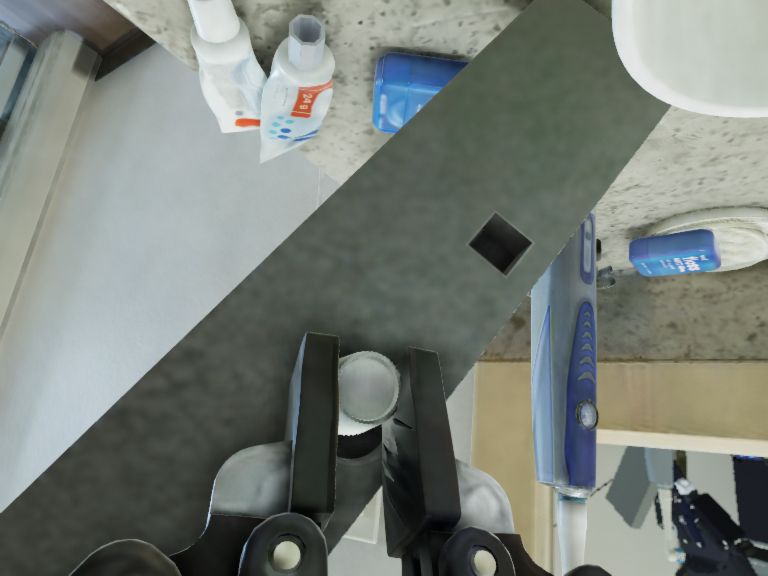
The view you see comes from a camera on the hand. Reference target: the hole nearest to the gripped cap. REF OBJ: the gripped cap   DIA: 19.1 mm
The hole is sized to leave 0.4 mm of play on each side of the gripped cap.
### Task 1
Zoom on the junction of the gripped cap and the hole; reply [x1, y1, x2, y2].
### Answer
[210, 240, 460, 490]
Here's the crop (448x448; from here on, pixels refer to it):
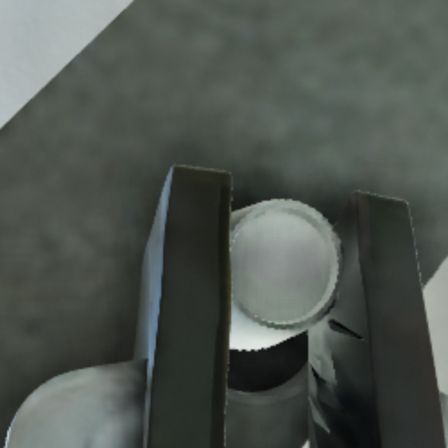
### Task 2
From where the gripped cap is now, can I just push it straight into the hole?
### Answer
No. Tilt the gripped cap's tail end 7° left, pivoting on its leading end. Move the gripped cap 2 mm right and 5 mm down in the image. Then push it straight in.
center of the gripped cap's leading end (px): (248, 278)
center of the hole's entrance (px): (261, 320)
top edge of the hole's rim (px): (262, 247)
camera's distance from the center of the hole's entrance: 12.3 cm
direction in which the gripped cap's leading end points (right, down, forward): [-0.28, 0.27, 0.92]
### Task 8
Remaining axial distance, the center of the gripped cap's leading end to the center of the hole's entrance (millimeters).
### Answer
Hard to tell from nearly end-on: about 0 to 10 mm. A look from the side would help.
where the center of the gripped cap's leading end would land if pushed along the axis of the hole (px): (248, 279)
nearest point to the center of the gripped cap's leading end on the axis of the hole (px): (262, 320)
